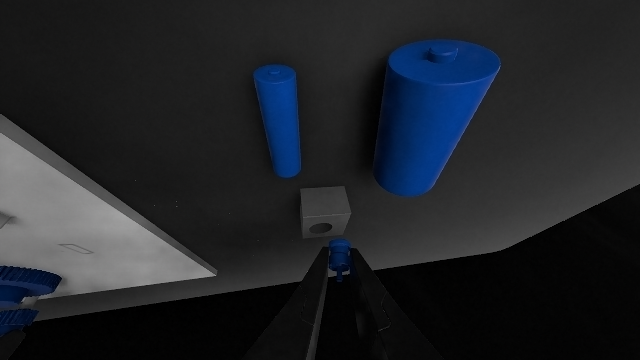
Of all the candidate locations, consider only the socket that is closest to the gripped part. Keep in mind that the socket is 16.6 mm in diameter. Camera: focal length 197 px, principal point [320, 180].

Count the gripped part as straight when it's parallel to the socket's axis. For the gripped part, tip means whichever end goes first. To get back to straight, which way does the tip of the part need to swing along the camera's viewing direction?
Toward the camera

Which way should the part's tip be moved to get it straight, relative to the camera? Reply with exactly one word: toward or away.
toward

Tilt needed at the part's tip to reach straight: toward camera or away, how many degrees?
Toward, 8°

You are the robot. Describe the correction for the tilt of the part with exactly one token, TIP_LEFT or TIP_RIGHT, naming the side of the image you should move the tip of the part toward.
TIP_LEFT

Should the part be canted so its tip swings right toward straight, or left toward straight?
Left

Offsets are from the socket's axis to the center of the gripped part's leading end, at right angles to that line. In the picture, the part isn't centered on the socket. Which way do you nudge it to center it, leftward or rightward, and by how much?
Leftward, 10.5 mm

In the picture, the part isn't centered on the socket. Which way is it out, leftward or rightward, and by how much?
Rightward, 10.5 mm

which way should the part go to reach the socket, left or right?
left

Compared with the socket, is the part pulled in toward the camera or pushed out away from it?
Pulled in

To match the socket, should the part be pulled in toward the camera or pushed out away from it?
Pushed out

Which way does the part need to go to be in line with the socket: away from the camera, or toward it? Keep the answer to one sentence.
It needs to go away from the camera.
